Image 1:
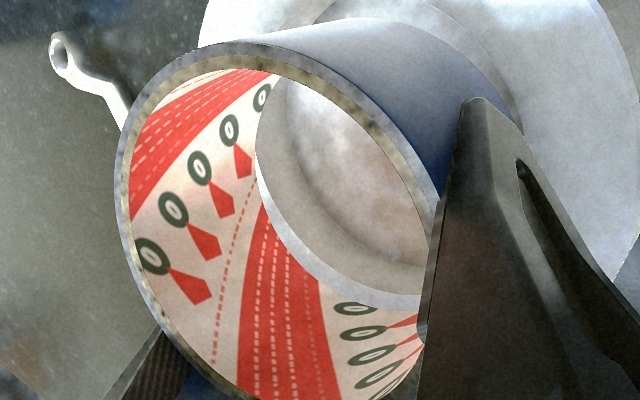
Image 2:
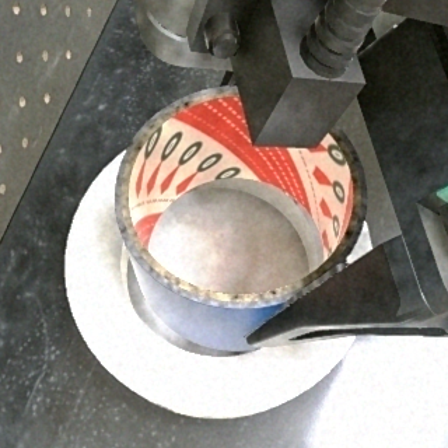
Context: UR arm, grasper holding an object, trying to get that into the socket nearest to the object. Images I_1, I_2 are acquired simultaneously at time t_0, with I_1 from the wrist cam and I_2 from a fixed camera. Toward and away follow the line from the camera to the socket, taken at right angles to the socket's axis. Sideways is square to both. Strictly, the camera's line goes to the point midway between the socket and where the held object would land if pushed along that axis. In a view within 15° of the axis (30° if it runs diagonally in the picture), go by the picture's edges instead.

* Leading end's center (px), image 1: (368, 182)
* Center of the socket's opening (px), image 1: (370, 153)
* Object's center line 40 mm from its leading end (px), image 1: (282, 239)
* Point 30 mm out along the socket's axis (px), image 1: (302, 192)
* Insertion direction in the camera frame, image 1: [0.59, -0.36, 0.73]
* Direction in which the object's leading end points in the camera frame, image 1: [0.52, -0.32, 0.79]
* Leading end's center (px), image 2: (235, 255)
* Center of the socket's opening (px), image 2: (219, 260)
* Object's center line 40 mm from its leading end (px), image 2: (239, 203)
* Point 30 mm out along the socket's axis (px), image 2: (221, 232)
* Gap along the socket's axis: 5.4 mm
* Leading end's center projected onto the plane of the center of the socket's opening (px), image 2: (234, 260)
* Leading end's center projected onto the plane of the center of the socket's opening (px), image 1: (379, 176)
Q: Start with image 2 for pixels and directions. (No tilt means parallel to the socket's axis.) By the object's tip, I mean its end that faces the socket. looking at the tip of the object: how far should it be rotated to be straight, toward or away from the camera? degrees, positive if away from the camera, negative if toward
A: +6°
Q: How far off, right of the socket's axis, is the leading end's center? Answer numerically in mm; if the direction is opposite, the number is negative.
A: 6.6
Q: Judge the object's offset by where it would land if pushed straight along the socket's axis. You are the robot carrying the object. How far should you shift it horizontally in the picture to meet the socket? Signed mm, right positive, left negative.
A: -6.6 mm
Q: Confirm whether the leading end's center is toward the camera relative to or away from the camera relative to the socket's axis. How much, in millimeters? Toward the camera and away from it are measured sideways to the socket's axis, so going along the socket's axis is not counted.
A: Away, 0.9 mm
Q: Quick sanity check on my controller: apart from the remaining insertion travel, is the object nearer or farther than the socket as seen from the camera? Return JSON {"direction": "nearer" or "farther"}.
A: {"direction": "farther"}
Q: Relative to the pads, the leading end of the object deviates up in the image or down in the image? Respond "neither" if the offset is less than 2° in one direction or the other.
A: neither
